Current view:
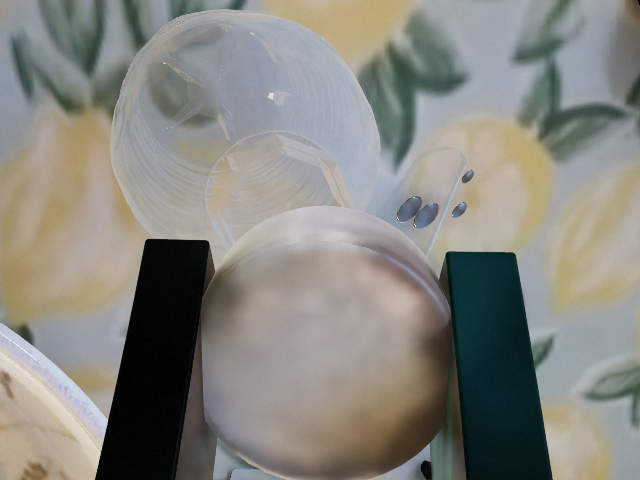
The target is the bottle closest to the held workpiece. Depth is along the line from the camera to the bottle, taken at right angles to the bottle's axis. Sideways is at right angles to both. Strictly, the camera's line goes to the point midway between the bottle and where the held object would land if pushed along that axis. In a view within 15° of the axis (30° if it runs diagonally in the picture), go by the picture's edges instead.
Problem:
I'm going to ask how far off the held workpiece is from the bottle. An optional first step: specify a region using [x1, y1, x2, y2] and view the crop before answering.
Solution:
[150, 30, 540, 420]
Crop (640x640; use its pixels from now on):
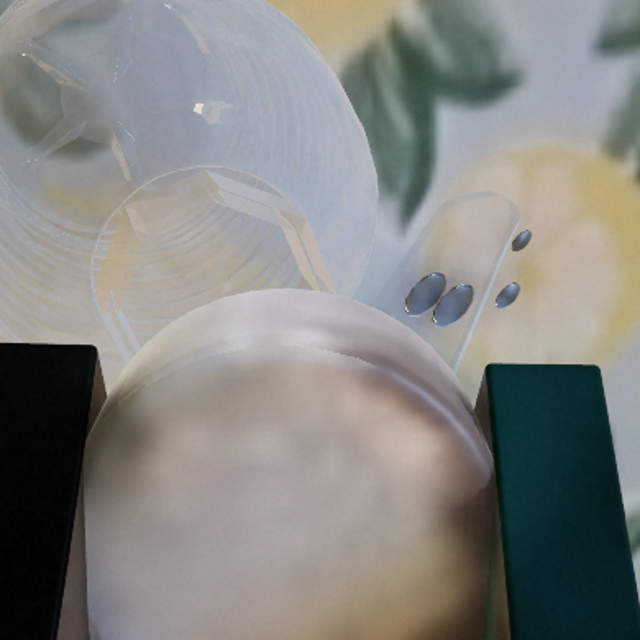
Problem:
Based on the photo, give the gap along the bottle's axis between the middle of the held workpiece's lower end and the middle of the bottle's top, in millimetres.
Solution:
30.8
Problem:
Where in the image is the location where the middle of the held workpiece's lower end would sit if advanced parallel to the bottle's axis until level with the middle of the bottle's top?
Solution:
(222, 339)
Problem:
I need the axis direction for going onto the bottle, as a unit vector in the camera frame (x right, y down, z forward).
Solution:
[-0.20, -0.31, 0.93]
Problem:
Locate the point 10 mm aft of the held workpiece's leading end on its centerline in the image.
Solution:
(287, 533)
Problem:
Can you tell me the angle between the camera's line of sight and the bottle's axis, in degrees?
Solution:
19
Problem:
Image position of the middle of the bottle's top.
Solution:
(223, 308)
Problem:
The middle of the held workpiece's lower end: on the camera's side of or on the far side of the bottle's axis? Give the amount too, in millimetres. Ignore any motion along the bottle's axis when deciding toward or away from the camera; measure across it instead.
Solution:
2.8 mm to the far side
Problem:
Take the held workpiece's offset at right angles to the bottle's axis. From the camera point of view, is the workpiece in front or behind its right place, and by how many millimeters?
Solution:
Behind, 2.8 mm
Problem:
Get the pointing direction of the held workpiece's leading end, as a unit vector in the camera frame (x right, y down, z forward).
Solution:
[0.02, -0.30, 0.95]
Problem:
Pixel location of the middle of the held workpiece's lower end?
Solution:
(289, 471)
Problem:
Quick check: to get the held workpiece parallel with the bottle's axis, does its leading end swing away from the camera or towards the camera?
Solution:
Towards
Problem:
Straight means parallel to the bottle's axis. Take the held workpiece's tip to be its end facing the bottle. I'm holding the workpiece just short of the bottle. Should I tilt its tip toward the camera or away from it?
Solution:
Toward the camera.
